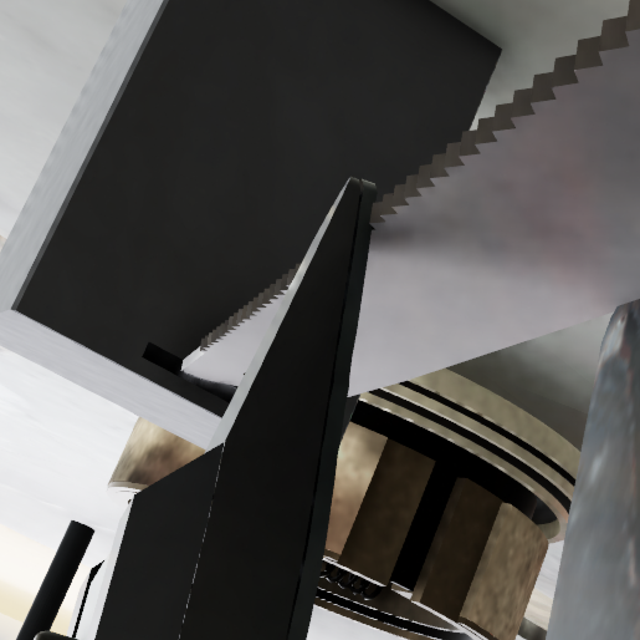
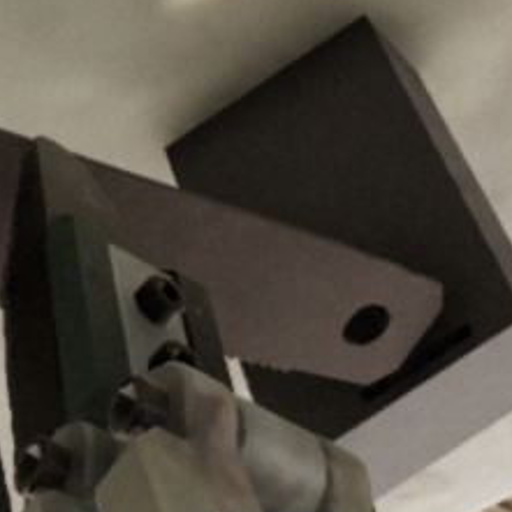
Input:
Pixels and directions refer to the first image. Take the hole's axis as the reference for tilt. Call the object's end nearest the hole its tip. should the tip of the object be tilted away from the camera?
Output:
no
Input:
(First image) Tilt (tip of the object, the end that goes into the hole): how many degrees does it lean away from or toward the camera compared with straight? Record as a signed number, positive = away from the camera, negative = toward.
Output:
12°
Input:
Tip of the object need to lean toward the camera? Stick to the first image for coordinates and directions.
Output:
Yes
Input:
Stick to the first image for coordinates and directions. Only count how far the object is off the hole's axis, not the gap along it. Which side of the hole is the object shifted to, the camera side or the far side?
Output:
The far side, 4 mm.
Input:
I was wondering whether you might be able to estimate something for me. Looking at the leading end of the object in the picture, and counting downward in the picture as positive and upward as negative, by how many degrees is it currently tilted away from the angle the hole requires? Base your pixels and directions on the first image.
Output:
+4°
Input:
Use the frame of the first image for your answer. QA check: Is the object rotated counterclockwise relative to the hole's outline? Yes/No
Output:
Yes
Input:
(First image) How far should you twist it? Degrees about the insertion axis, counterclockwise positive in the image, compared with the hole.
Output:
-14
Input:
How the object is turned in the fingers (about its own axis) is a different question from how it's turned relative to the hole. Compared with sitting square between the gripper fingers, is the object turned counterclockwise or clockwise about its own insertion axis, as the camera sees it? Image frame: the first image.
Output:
Counterclockwise
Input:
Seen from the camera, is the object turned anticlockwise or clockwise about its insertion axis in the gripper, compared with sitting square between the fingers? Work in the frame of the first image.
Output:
Anticlockwise
